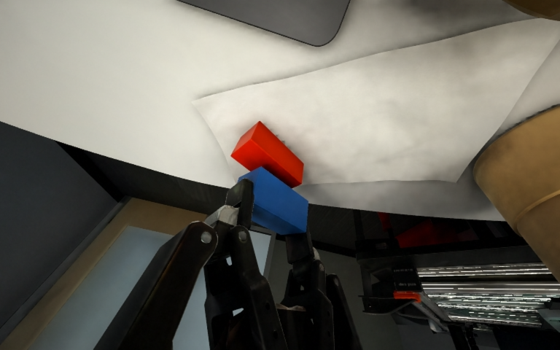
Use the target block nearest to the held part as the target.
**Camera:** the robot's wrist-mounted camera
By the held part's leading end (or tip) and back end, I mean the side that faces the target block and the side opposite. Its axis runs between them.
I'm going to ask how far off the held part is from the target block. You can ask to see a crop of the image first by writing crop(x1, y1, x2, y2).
crop(220, 100, 370, 250)
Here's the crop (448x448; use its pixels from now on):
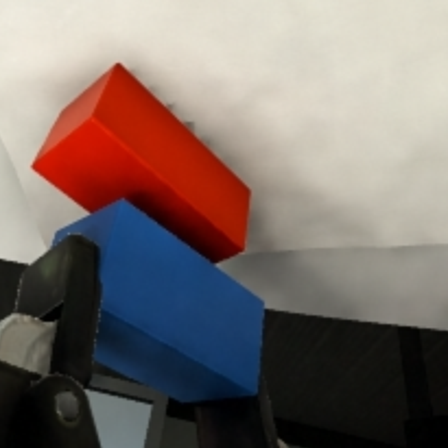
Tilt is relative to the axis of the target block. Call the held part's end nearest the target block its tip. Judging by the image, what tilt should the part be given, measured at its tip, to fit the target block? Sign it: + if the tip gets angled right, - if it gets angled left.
2°
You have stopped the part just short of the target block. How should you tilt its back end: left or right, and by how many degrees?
Left, 2°
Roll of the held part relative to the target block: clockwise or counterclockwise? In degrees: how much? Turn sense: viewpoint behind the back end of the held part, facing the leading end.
Clockwise, 2 degrees
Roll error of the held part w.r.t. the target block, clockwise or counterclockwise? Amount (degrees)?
Clockwise, 2 degrees
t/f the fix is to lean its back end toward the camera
true
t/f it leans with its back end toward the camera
false
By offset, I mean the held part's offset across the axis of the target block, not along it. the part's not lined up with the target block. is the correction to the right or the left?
to the left
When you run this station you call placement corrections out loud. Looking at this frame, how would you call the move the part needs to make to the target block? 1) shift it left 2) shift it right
1
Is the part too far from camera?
Yes
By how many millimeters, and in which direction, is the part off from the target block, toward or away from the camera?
11 mm away from the camera
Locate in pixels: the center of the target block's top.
x=141, y=212
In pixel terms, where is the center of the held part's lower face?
x=165, y=266
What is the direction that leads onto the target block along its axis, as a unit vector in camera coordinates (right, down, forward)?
[0.17, -0.73, 0.67]
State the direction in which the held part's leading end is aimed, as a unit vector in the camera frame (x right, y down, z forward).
[0.16, -0.81, 0.57]
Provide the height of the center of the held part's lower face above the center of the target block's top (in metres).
0.008 m
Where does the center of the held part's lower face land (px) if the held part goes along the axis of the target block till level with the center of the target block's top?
x=170, y=245
